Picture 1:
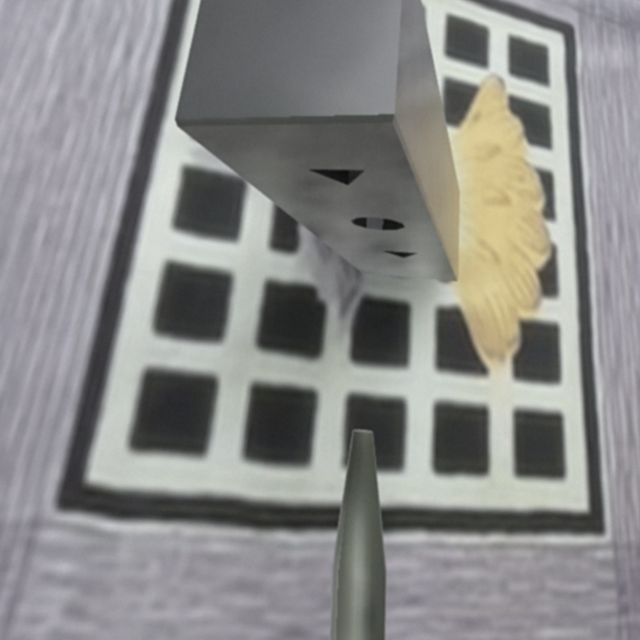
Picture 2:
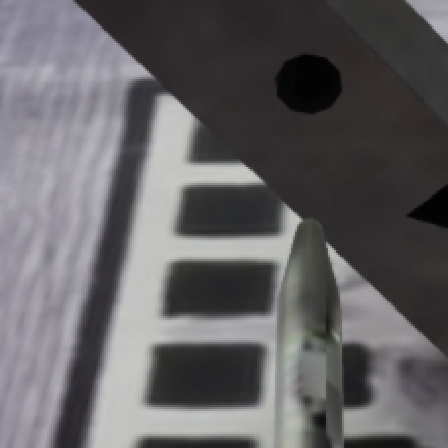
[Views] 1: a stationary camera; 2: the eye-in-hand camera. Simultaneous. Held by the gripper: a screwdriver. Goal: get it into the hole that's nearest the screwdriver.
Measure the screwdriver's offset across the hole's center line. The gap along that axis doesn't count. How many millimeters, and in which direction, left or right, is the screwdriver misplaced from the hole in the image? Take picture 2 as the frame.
2 mm, right
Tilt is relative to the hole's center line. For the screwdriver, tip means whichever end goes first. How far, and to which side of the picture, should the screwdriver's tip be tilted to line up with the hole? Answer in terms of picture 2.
2° to the right
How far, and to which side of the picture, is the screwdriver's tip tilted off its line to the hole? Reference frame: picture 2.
2° to the left
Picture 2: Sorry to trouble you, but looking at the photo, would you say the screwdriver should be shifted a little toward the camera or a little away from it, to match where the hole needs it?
toward
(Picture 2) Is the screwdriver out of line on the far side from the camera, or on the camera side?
On the far side from the camera, 2 mm.
